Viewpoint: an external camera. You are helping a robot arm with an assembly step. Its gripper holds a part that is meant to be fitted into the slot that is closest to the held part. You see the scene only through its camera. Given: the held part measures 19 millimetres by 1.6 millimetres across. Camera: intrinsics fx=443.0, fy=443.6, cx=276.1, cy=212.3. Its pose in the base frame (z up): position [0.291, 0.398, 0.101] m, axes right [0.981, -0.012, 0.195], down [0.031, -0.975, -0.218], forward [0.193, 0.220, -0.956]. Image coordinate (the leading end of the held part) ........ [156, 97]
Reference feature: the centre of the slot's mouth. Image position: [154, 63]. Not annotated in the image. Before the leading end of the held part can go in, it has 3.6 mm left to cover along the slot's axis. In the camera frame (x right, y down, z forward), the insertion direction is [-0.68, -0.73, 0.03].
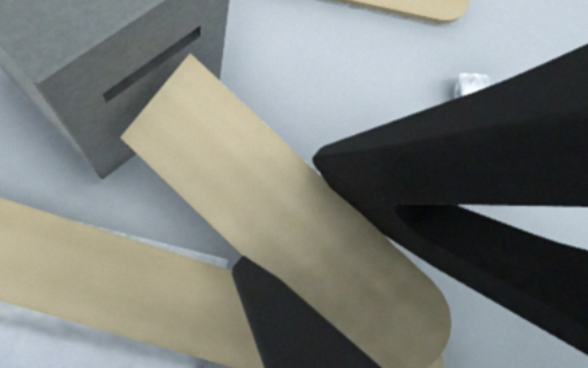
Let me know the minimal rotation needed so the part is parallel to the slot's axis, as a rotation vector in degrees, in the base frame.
[2, 2, -3]
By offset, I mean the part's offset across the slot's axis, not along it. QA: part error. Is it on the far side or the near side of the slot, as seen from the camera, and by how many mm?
Far side, 2.1 mm
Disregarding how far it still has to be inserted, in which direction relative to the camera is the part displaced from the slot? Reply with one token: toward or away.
away
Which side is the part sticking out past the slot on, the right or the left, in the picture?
left
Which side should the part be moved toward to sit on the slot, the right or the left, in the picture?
right
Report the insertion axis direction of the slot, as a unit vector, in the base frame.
[-0.68, 0.73, 0.00]
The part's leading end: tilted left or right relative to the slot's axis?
Left
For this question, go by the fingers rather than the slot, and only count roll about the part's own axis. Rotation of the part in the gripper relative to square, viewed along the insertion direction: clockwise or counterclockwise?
Counterclockwise
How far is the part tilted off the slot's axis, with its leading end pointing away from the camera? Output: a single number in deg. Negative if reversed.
1
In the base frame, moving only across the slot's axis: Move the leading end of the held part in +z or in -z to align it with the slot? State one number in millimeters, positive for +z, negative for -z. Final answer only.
3.1
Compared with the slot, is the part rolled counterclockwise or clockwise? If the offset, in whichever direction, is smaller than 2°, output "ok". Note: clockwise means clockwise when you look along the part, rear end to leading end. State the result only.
Counterclockwise
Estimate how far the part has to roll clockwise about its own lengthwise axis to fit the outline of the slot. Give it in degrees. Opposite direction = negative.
25
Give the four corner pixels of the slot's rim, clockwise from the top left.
[102, 94], [200, 25], [200, 36], [106, 103]
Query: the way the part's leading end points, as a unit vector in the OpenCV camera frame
[-0.72, -0.69, 0.05]
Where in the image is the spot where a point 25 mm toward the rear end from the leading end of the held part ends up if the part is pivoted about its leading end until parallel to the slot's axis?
[253, 202]
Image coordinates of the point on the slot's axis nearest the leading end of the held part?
[168, 79]
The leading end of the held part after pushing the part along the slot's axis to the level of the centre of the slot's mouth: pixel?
[142, 81]
